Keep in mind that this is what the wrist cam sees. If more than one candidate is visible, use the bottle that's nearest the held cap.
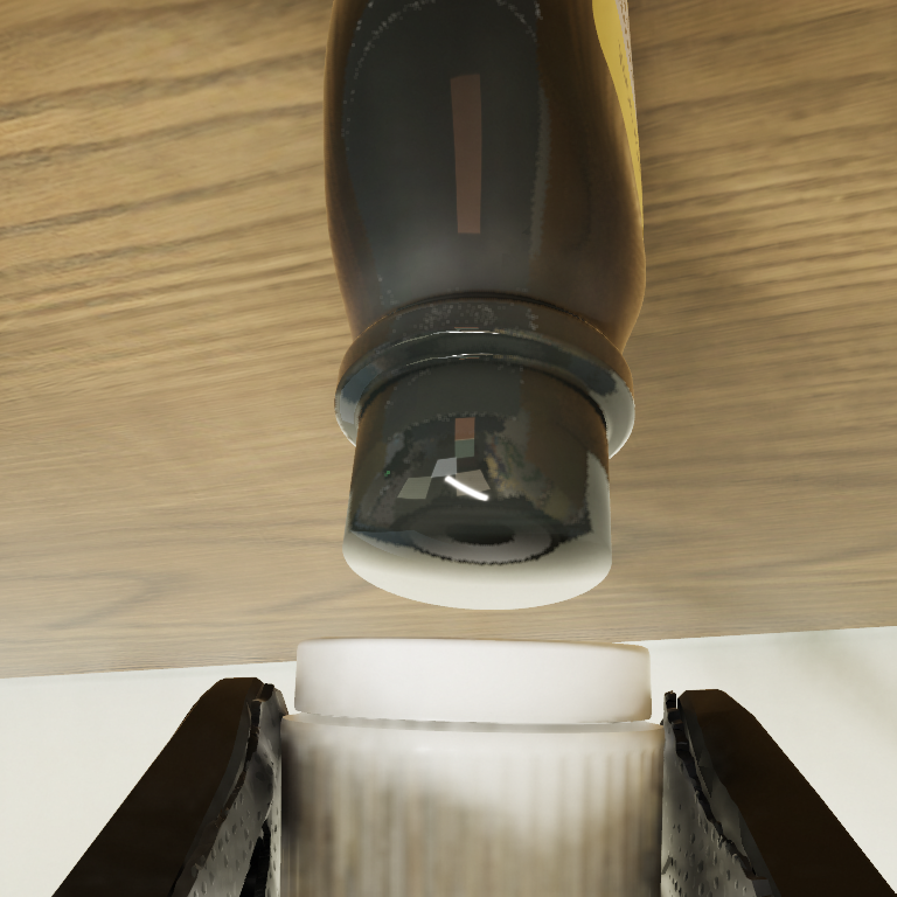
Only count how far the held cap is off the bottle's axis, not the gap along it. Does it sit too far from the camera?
No.
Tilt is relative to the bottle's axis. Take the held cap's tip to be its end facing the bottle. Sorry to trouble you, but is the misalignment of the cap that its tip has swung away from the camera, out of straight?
No
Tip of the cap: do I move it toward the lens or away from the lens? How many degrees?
Away from the lens, 17°
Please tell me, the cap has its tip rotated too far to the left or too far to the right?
Too far to the left.
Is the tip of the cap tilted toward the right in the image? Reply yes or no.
no
